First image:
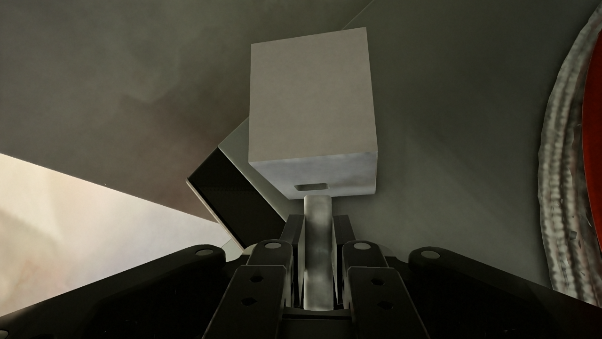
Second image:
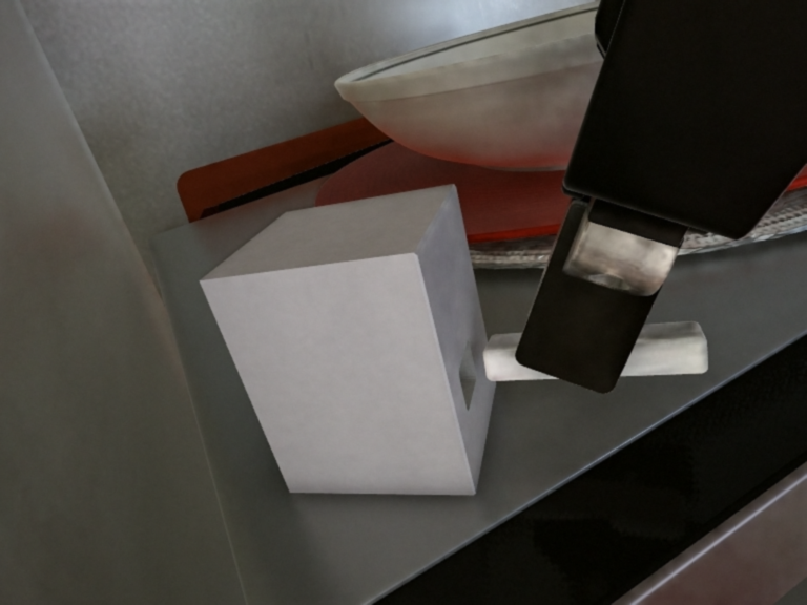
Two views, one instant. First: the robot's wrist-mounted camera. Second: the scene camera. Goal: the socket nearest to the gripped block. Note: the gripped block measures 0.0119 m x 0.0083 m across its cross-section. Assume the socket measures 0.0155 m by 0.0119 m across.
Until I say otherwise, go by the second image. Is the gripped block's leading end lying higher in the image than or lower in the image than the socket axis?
Higher
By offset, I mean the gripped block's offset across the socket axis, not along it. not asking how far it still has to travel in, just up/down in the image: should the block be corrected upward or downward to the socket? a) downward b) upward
a
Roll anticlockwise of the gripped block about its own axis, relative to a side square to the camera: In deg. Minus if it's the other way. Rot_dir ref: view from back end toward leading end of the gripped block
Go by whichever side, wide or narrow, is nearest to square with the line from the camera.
22
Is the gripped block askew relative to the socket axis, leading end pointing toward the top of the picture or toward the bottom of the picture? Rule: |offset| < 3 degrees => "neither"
neither
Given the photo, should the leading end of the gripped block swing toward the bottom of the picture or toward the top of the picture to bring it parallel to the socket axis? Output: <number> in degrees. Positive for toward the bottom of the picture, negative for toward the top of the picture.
1
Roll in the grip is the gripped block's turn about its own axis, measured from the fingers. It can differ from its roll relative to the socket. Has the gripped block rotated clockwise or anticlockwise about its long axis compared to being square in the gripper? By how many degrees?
2 degrees clockwise
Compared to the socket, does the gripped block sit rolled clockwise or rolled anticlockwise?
Clockwise
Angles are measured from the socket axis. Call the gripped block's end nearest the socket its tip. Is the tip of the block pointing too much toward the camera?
No
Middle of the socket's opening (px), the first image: (312, 187)
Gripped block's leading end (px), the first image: (317, 196)
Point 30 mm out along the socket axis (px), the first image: (314, 254)
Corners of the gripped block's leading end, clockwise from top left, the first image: (304, 194), (331, 194), (330, 198), (304, 198)
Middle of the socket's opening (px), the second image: (468, 374)
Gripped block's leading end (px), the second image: (488, 357)
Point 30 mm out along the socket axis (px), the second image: (595, 367)
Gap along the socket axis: 5.1 mm
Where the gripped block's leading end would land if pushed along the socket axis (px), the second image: (467, 358)
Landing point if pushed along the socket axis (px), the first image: (317, 185)
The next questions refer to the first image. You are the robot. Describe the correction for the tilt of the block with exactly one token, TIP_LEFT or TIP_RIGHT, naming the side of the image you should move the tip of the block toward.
TIP_LEFT
